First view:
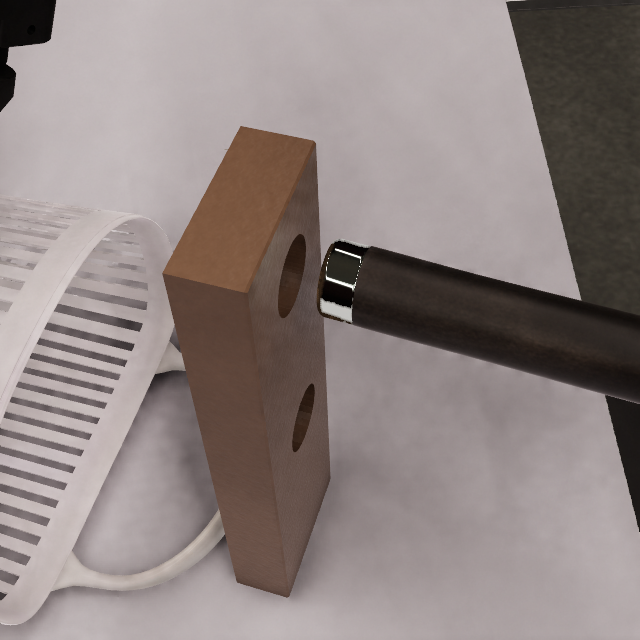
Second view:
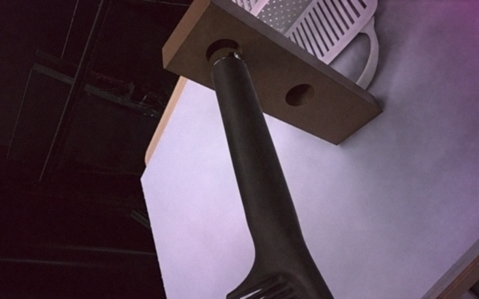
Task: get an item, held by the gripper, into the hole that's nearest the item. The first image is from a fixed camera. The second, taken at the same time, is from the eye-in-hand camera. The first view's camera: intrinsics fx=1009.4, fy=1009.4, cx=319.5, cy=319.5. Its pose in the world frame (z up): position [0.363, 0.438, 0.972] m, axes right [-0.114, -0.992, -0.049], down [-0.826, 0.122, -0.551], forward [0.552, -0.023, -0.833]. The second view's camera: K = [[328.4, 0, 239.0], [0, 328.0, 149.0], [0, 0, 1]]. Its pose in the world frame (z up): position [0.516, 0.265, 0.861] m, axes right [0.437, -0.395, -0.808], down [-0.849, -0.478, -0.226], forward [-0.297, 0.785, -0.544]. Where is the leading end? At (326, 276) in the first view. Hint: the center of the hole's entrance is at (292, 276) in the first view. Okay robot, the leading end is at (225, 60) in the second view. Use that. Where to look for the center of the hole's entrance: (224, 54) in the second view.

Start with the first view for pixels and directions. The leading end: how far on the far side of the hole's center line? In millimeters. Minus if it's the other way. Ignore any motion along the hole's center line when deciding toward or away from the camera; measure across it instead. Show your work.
The first view: leading end at (326, 276), hole at (292, 276)
The second view: leading end at (225, 60), hole at (224, 54)
Let g be the gap along the axis, d the offset away from the first view's camera, and s the offset downward in the first view
s ≈ -1.8 mm
In the first view it looks 7.7 mm out along the axis: 0.97 g + 0.24 d = 7.7
In the second view it looks 0.1 mm across the axis (right is positive): 0.98 d - 0.18 s = 0.1
Solving: g = 8.0 mm, d = -0.2 mm
Final answer: -0.2

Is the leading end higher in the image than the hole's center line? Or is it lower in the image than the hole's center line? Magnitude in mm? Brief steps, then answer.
Leading end at (326, 276), hole at (292, 276)
Gap along the axis ≈ 8.0 mm
Pushed straight in, it lands at (293, 268)
Its miss has a component of 7.5 px up in the image
Scale that way ≈ 4.26 px/mm
Offset = 7.5 / 4.26 = 1.8 mm
Final answer: higher, 1.8 mm
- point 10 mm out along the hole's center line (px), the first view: (332, 285)
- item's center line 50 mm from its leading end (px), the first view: (539, 327)
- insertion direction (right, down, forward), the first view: [-0.95, -0.23, 0.21]
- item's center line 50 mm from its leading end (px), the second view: (244, 131)
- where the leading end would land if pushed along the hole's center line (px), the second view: (223, 51)

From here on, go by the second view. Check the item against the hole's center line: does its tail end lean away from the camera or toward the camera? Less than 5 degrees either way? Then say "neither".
neither

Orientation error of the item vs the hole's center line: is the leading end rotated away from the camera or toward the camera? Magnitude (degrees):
toward, 1 degree
